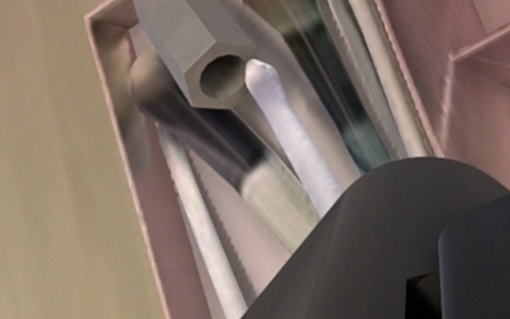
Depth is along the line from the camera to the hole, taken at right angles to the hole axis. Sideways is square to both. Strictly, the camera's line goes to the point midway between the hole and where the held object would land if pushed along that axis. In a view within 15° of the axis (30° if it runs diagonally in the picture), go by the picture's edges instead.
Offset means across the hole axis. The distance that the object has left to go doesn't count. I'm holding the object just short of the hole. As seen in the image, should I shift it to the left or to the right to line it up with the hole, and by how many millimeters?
To the left, 8 mm
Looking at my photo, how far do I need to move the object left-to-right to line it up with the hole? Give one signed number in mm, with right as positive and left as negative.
-8 mm
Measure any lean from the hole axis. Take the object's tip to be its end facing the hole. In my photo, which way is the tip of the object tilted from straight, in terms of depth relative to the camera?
Away from the camera
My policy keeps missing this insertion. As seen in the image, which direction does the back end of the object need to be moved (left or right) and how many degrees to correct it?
Right, 5 degrees
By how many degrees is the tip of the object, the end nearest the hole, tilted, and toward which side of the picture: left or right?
5° to the right
